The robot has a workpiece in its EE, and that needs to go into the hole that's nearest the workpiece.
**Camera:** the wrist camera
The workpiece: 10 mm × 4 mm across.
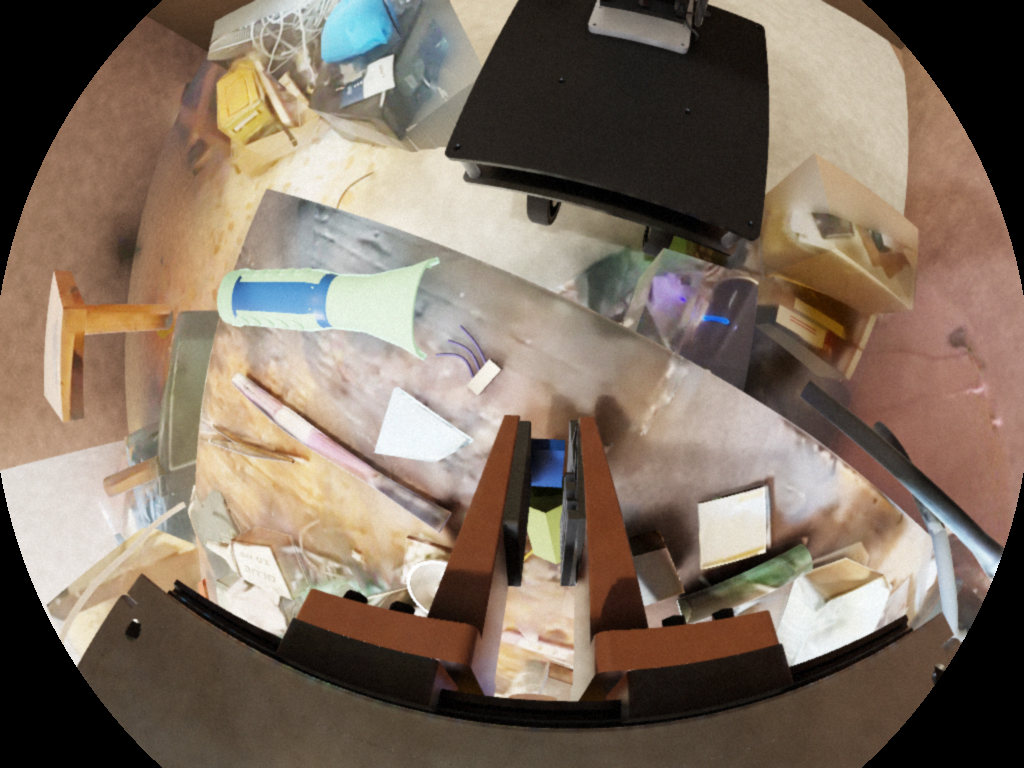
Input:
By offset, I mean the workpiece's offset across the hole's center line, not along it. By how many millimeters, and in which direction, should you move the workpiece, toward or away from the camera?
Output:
2.0 mm away from the camera
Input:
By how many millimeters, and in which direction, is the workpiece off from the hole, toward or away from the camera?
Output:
2.0 mm toward the camera
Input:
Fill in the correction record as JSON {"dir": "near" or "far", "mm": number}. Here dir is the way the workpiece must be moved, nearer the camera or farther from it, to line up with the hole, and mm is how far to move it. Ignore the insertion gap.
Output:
{"dir": "far", "mm": 2.0}
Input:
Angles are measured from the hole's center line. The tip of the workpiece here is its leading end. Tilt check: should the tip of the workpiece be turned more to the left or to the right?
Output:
right
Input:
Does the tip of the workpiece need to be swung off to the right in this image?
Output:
Yes.
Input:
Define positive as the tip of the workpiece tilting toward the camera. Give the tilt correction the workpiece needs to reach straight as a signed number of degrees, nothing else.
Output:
13
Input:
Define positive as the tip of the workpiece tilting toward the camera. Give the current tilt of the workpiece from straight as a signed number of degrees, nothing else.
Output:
-13
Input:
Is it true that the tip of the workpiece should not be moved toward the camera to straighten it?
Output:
No
